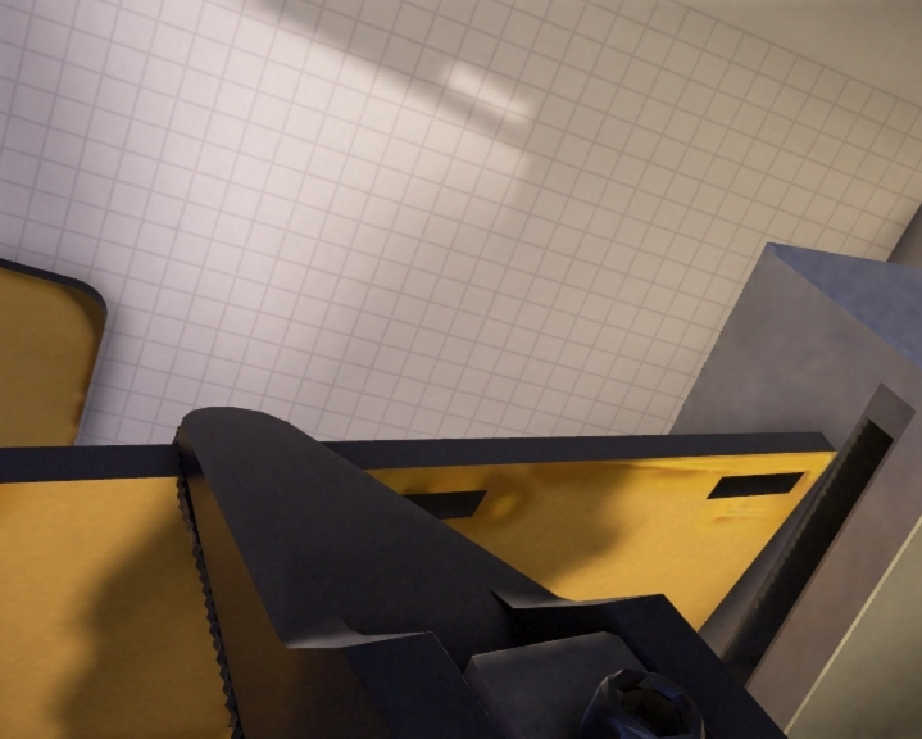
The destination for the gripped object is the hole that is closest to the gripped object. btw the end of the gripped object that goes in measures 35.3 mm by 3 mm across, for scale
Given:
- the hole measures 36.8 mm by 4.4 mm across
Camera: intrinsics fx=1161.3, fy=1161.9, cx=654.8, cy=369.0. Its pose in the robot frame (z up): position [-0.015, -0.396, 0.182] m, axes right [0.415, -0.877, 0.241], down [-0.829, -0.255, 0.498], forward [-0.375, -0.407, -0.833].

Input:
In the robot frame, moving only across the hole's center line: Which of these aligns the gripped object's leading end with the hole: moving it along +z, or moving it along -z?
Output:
+z
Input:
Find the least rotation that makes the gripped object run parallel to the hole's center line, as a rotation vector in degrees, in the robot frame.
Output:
[1, 0, -1]
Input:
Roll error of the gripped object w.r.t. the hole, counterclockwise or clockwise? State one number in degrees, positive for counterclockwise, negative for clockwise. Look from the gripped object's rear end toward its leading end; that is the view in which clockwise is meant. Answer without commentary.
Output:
-9
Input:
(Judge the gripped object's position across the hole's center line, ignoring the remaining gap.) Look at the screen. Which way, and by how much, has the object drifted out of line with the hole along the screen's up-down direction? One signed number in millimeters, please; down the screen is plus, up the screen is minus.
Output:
-1.8 mm
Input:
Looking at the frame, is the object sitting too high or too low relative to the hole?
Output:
Too high
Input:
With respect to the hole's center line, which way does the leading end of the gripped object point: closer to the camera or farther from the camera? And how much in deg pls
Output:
closer, 2°
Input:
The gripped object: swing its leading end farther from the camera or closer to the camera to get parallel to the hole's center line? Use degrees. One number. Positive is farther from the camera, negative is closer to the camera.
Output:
2
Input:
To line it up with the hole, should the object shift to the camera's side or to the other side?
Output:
the camera's side
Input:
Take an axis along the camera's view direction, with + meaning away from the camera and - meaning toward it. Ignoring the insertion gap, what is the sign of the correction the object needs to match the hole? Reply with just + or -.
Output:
-
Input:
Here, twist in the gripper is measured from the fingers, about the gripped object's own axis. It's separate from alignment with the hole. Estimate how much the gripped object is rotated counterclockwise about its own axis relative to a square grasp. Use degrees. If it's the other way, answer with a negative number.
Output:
-9
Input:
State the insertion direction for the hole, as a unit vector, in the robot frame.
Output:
[0.00, -0.91, -0.41]
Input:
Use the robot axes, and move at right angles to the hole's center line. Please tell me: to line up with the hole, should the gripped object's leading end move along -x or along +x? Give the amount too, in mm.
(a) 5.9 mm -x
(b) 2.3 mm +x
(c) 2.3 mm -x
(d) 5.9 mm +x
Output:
b
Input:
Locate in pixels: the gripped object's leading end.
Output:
(748, 548)
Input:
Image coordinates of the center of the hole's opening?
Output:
(801, 558)
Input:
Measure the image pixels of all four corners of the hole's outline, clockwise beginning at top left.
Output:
(865, 415), (894, 439), (742, 689), (719, 663)
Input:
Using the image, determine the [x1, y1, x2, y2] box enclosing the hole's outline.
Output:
[719, 415, 894, 689]
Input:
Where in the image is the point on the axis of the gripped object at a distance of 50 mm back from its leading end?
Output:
(360, 597)
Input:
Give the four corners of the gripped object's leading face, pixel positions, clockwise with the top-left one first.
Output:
(825, 431), (841, 451), (680, 653), (667, 633)
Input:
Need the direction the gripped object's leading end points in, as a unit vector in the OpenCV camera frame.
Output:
[0.72, 0.02, 0.69]
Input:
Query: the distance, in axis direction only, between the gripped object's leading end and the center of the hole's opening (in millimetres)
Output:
3.1 mm
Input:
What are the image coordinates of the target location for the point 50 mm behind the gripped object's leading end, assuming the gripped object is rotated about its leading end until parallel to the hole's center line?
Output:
(368, 595)
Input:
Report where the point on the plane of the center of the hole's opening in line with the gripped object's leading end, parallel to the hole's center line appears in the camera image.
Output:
(765, 546)
